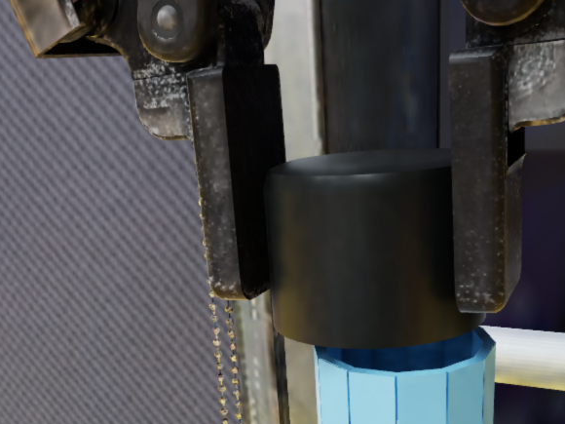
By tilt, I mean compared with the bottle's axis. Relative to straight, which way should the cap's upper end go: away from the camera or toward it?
Its upper end should go toward the camera.
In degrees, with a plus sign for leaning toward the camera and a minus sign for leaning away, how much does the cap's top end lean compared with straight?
-3°
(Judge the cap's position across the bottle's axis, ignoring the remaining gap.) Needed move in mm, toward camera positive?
2.8 mm
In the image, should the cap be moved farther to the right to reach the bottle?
Yes
